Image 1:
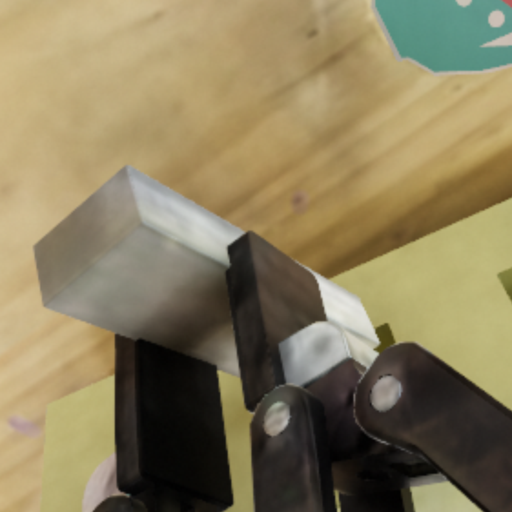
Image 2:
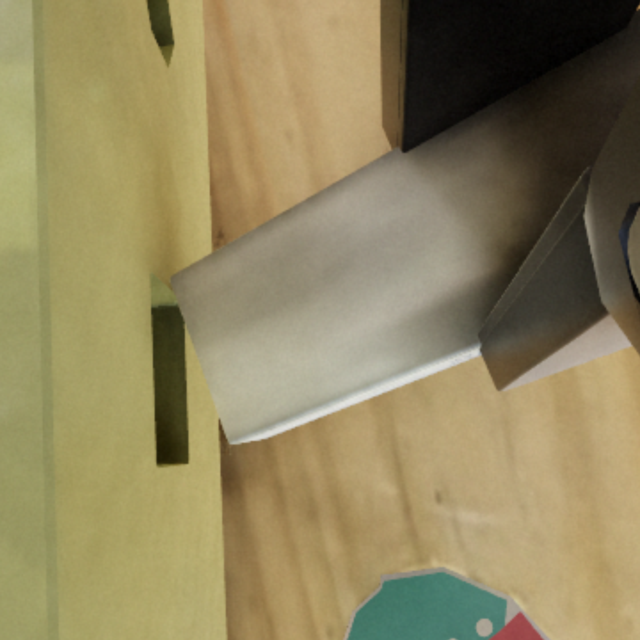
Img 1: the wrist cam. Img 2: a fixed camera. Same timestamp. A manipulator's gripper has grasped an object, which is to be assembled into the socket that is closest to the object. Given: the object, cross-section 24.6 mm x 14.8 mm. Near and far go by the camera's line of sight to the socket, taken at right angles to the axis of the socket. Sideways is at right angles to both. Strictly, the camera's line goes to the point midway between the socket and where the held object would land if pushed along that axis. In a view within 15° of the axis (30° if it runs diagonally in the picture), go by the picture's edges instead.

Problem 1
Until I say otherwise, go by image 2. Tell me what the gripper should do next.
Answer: Tilt the object's tail end 19° down in the image and 10° farther from the camera, pivoting on its leading end. Move the object 1.4 mm down in the image and 1.7 mm closer to the camera. Then push it straight in.
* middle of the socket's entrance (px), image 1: [348, 366]
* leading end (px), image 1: [331, 348]
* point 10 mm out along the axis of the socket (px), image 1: [333, 342]
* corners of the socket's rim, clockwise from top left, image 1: [294, 363], [388, 322], [406, 369], [306, 413]
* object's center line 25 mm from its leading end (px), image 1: [267, 318]
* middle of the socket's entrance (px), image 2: [171, 376]
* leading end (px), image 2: [218, 363]
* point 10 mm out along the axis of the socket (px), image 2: [239, 371]
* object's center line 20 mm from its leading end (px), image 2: [348, 302]
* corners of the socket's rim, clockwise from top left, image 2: [149, 270], [183, 302], [189, 463], [156, 468]
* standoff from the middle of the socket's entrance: 6.8 mm
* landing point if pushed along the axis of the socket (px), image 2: [174, 366]
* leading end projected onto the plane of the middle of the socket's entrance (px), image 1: [341, 364]
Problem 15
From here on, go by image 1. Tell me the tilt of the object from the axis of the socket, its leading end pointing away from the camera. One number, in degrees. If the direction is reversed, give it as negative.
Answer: 10
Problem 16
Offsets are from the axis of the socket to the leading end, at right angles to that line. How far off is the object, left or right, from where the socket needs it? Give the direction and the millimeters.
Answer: 1.3 mm left
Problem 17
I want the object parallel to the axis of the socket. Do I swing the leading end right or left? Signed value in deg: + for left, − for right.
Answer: 20
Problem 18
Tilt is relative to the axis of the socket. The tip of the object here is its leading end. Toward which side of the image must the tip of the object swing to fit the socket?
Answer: Left
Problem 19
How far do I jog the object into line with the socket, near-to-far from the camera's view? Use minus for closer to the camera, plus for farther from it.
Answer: -1.8 mm
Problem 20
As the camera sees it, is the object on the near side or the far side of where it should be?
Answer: the far side
